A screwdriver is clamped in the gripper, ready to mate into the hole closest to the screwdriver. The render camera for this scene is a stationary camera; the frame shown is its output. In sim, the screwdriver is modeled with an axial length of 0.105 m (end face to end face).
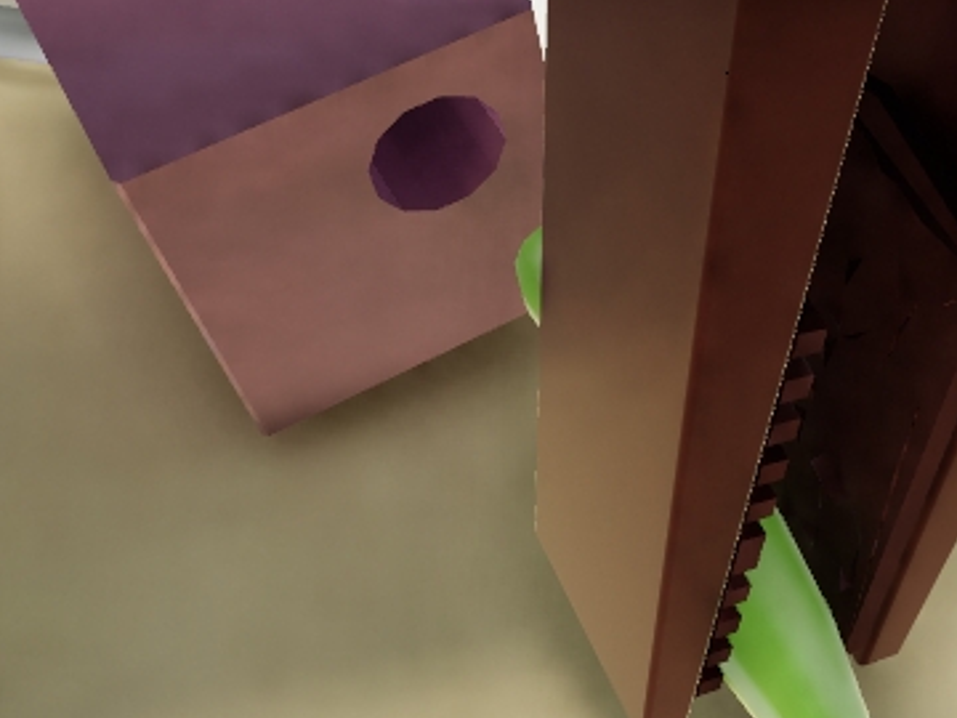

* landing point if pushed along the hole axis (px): (523, 197)
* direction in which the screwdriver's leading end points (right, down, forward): [-0.45, -0.77, 0.45]
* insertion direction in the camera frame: [-0.53, -0.75, 0.39]
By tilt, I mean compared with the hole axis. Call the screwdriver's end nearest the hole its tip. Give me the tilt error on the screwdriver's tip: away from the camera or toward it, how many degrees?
Away from the camera, 3.6°
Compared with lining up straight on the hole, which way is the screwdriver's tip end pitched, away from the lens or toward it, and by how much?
Away from the lens, 3.6°
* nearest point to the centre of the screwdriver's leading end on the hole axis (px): (475, 211)
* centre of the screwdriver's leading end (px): (559, 250)
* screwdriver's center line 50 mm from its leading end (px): (798, 687)
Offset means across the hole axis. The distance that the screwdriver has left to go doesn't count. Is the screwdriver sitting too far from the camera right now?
Yes
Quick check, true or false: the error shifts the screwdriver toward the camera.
False
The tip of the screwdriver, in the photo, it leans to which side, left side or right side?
right
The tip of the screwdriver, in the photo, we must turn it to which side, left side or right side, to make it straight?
left
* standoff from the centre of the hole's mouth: 7.4 mm
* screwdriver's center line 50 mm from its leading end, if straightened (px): (847, 674)
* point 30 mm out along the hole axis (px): (599, 399)
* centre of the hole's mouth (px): (438, 155)
